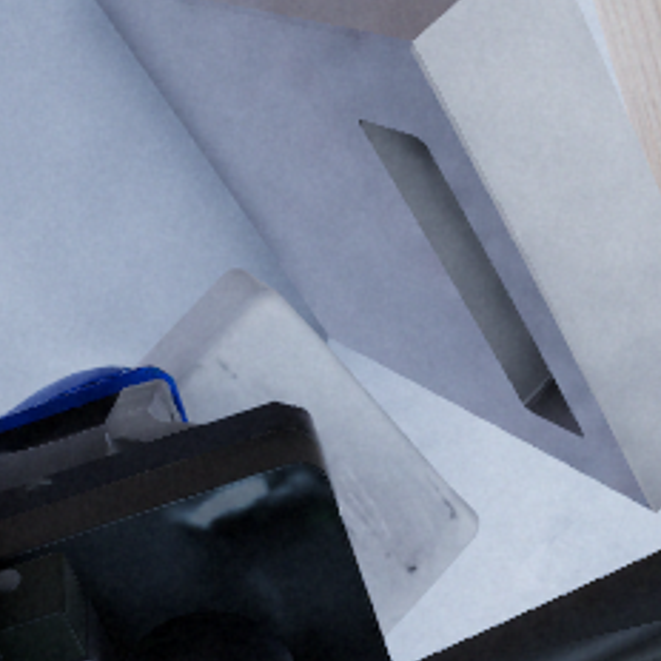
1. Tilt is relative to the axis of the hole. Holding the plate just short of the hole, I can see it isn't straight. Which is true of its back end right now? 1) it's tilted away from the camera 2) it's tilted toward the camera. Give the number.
1
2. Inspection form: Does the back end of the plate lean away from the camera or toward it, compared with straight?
The back end leans 5.9° away from the camera.
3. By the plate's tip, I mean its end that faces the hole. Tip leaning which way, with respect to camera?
Toward the camera.
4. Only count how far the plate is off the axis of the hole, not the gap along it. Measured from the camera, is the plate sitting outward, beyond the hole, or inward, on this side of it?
Outward
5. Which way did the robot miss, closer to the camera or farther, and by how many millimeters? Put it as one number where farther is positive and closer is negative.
+11.4 mm
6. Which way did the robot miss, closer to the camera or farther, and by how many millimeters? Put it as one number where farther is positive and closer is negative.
+11.4 mm
